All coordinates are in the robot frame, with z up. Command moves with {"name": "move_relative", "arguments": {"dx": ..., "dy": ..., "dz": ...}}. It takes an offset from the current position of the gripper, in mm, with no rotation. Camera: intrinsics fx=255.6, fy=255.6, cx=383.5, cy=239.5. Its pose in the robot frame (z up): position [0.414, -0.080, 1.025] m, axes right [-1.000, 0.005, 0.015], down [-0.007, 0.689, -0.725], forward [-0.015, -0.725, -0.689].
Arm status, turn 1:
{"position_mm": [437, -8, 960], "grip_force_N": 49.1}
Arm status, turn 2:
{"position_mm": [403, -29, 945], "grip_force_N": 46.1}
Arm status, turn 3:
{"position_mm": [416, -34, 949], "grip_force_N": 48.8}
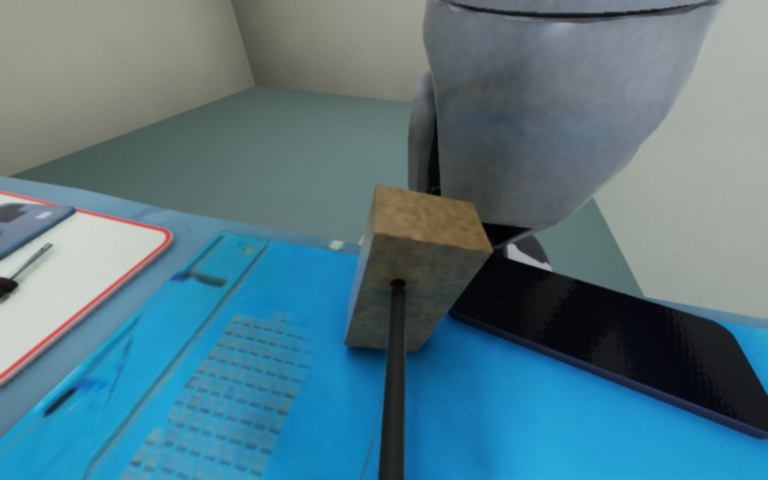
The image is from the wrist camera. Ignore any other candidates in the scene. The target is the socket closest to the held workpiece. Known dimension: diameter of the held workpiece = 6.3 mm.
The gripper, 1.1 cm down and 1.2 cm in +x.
{"name": "move_relative", "arguments": {"dx": 12, "dy": 0, "dz": -11}}

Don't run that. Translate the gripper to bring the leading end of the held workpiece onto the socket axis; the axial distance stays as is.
{"name": "move_relative", "arguments": {"dx": 0, "dy": 0, "dz": 2}}

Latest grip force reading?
48.8 N

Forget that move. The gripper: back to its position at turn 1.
{"name": "move_relative", "arguments": {"dx": 21, "dy": 26, "dz": 11}}
